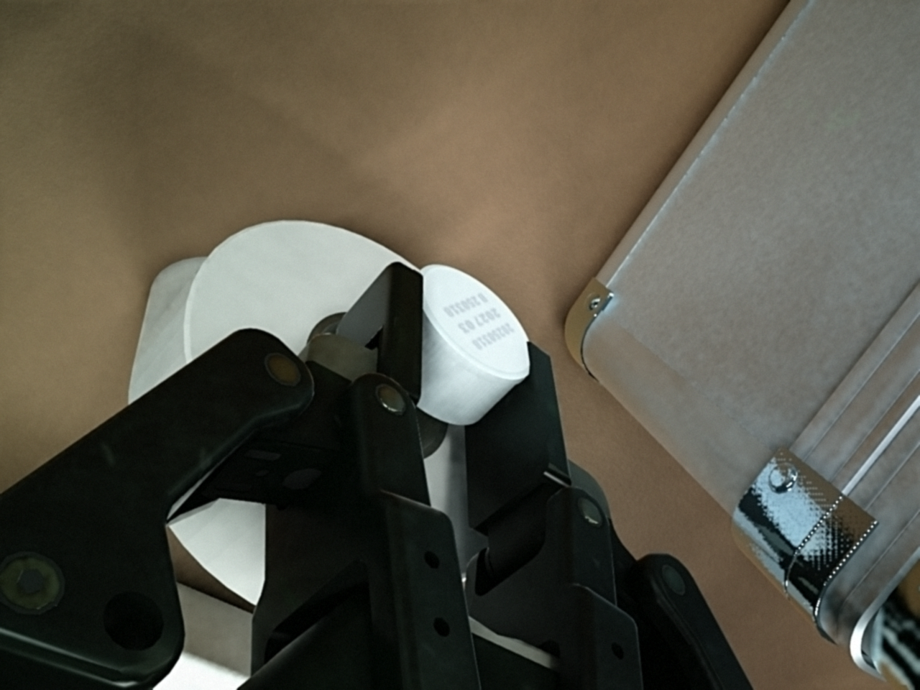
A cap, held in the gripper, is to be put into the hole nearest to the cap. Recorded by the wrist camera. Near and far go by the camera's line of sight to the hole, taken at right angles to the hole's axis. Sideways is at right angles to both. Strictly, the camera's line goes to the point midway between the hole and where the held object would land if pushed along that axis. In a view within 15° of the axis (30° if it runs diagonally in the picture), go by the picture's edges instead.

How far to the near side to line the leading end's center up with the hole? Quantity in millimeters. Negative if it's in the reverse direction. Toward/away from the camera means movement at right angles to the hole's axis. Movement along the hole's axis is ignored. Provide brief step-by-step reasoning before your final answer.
Leading end at (431, 366), hole at (380, 384)
Gap along the axis ≈ 9.0 mm
Pushed straight in, it lands at (405, 388)
Its miss has a component of 16.6 px to the far side
Scale that way ≈ 3.03 px/mm
Offset = 16.6 / 3.03 = 5.5 mm
Answer: 5.5

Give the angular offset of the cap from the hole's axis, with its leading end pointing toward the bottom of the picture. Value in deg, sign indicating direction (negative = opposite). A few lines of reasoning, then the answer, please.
Leading end at (431, 366)
10 mm back along its center line: (460, 336)
If it were straight, that would be at (461, 341)
The difference has a component of 4.1 px toward the top of the picture
At about 4.93 px/mm, that's 4.1 / 4.93 = 0.8 mm
Its tail end leans asin(0.8 / 10) = 5° that way, so its leading end points toward the bottom of the picture
Answer: 5

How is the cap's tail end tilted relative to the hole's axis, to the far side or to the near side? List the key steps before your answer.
If it were straight, the cap would be seen about 53° from end-on
It's seen about 59° from end-on
Its tail end leans 59 - 53 = 6° to the far side, so its leading end points to the near side
Answer: far side
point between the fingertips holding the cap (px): (450, 341)
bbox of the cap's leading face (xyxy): [372, 312, 486, 424]
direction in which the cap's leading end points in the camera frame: [-0.61, 0.63, 0.48]
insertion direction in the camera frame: [-0.63, 0.53, 0.57]
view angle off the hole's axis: 50°
